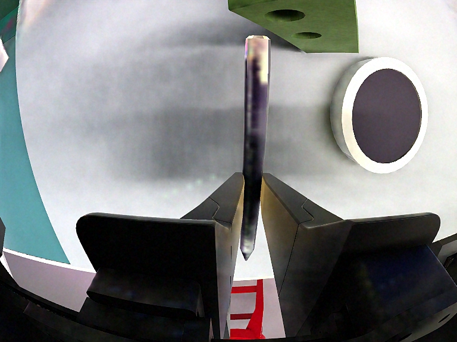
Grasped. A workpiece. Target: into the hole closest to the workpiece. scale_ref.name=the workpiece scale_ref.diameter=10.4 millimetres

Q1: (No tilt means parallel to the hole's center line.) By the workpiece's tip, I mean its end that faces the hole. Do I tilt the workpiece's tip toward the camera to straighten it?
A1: No.

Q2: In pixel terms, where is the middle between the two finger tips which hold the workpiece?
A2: (249, 182)

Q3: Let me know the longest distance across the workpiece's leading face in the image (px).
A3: 25 px

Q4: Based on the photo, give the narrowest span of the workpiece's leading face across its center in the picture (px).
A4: 3 px

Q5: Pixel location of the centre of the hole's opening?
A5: (284, 16)

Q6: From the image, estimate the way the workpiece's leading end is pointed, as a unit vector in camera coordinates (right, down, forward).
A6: [0.00, -0.88, -0.47]

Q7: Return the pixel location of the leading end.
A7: (258, 36)

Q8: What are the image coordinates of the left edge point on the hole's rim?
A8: (263, 16)

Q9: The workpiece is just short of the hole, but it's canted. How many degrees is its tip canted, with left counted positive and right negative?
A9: -6°

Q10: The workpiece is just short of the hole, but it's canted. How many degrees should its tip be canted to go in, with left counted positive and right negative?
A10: +6°

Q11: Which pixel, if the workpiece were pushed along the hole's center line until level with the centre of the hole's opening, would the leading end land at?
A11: (256, 16)

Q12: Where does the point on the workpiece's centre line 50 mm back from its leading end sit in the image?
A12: (253, 154)

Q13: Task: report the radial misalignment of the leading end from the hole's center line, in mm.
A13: 10.8 mm
